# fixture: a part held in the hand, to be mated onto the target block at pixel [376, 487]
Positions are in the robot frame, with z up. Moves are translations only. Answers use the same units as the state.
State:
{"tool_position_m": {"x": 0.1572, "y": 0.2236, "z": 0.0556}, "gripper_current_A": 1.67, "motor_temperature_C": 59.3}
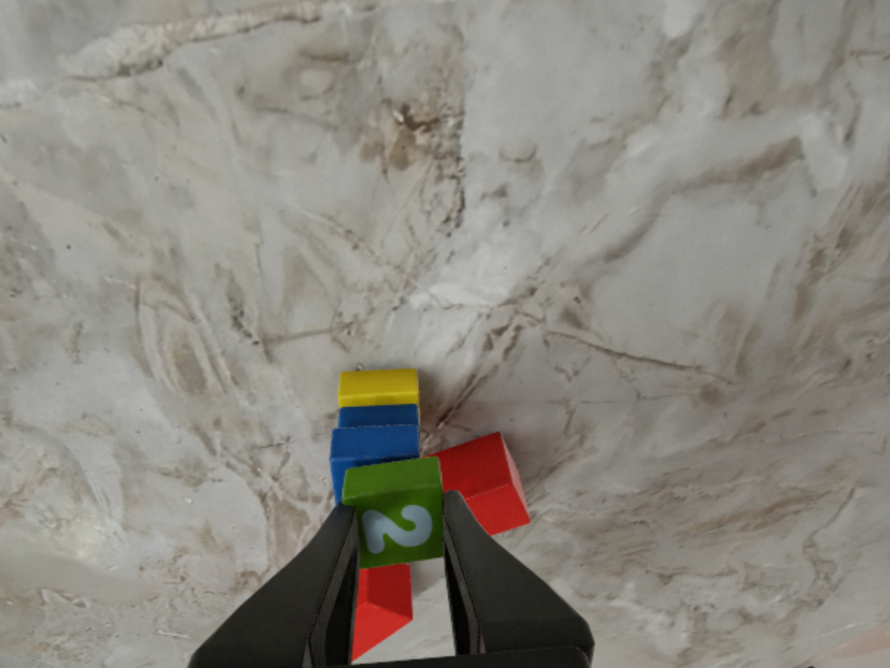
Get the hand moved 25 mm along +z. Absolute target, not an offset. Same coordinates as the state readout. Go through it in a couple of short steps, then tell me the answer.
Now at {"x": 0.1572, "y": 0.2236, "z": 0.0556}
Move by {"x": 0.0000, "y": 0.0000, "z": 0.0250}
x: 0.1572 + 0.0000 = 0.1572
y: 0.2236 + 0.0000 = 0.2236
z: 0.0556 + 0.0250 = 0.0806
Final answer: {"x": 0.1572, "y": 0.2236, "z": 0.0806}
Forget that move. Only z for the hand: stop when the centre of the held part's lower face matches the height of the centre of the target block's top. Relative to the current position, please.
{"x": 0.0000, "y": 0.0000, "z": -0.0048}
